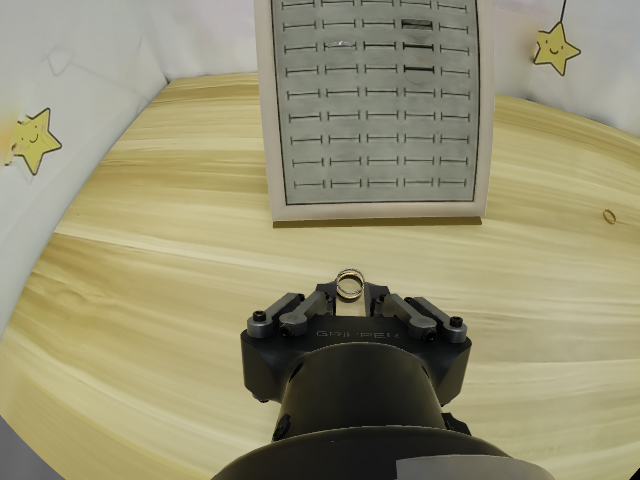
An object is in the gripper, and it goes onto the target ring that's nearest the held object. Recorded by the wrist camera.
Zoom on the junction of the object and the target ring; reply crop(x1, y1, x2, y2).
crop(310, 230, 410, 330)
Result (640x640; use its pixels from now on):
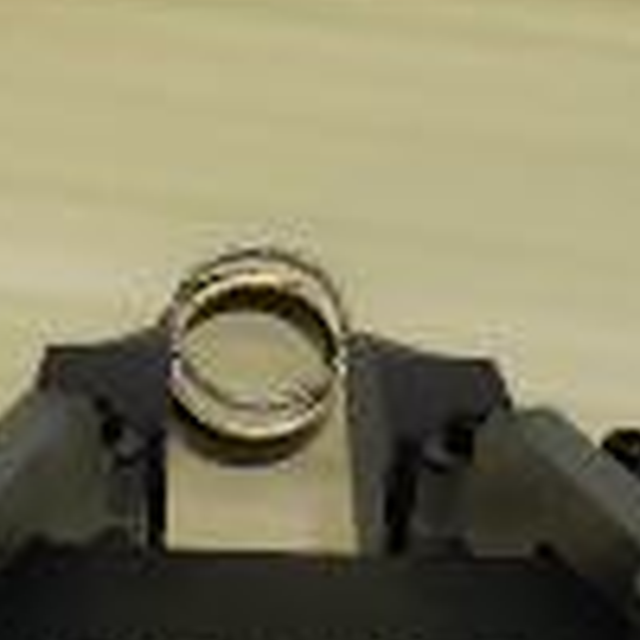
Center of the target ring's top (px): (257, 350)
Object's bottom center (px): (258, 332)
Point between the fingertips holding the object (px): (257, 340)
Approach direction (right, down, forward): [0.06, 0.57, 0.82]
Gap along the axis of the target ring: 5 mm
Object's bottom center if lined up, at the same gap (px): (258, 331)
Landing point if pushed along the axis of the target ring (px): (257, 351)
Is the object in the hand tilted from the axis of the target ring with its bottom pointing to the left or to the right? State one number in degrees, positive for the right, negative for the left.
-1
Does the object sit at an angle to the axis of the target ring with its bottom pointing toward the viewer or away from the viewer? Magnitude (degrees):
0°
